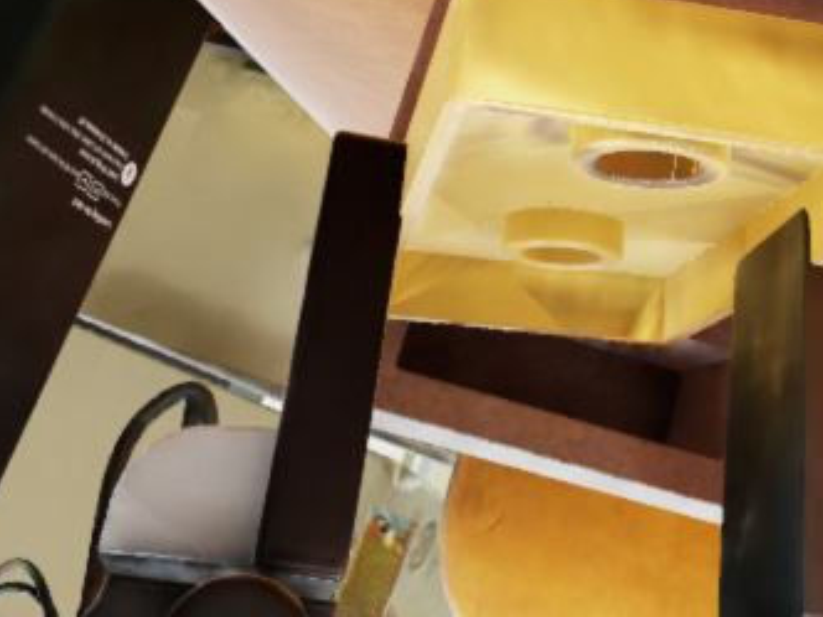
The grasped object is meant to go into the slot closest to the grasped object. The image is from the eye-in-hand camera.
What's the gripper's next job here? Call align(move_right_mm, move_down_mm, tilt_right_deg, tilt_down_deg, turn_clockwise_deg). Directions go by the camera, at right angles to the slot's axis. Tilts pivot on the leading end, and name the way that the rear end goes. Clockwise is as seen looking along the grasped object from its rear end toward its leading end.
align(7.7, 8.0, 0, 3, 10)
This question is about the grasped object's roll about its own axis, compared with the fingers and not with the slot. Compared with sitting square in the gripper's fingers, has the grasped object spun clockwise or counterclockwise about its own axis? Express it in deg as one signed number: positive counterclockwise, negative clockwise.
2
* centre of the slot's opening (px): (576, 361)
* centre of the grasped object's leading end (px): (523, 293)
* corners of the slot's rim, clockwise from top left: (428, 260), (746, 355), (723, 462), (394, 368)
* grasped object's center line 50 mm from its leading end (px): (612, 201)
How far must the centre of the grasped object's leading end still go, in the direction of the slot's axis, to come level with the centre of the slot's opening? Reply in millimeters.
Hard to tell when looking along the axis: probably 0 to 18 mm. A look from the side would settle it.
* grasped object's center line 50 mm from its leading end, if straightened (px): (613, 225)
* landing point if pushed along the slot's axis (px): (519, 297)
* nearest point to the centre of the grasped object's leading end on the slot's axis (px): (581, 359)
